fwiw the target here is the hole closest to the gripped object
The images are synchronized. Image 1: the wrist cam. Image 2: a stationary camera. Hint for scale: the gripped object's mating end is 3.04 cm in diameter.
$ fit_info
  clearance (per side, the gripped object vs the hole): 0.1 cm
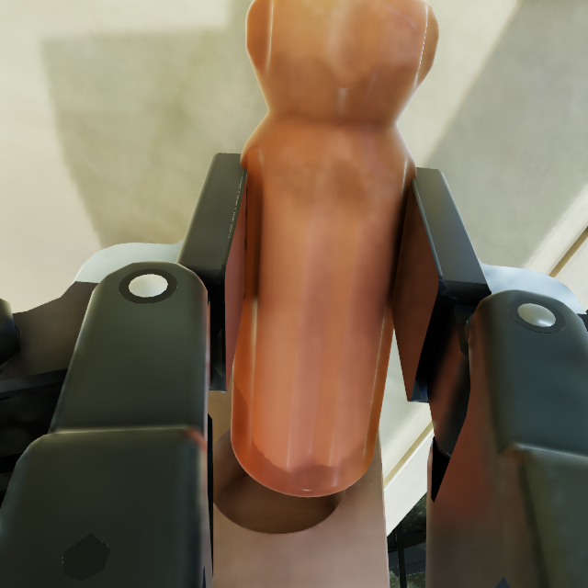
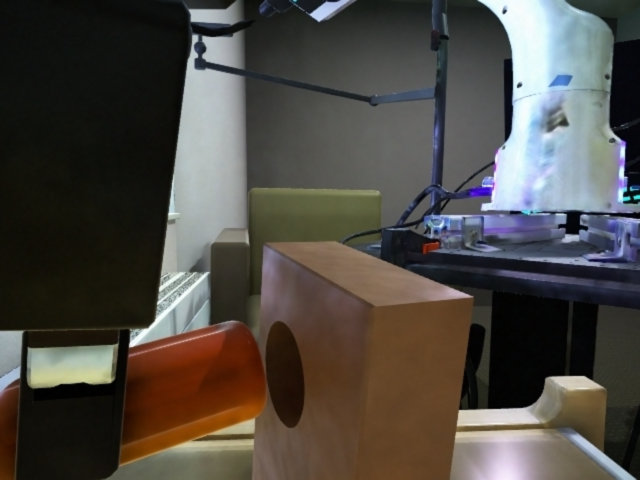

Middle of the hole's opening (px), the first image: (276, 468)
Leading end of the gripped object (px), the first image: (301, 454)
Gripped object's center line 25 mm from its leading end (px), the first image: (311, 354)
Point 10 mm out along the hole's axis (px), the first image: (277, 437)
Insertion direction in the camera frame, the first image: [-0.04, 0.83, 0.55]
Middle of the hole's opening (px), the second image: (283, 373)
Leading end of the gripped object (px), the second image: (255, 363)
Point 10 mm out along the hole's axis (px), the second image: (252, 377)
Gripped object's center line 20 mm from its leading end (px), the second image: (191, 383)
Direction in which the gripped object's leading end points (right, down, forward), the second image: [0.90, -0.18, 0.39]
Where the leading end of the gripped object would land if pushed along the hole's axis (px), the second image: (277, 360)
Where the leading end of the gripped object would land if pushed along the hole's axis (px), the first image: (299, 476)
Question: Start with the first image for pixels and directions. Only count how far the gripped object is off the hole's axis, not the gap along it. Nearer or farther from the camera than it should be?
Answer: nearer
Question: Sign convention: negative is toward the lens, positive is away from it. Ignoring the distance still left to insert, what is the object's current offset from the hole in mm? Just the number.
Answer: -2
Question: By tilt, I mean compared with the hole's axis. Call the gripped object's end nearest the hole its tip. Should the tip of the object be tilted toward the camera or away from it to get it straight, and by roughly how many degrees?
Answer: Away from the camera, 10°
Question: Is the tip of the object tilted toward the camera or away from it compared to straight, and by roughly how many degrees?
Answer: Toward the camera, 10°
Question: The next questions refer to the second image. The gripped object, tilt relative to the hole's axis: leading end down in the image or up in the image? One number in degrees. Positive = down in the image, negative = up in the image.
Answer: -8
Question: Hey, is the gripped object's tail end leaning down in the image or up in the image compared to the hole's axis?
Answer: Down
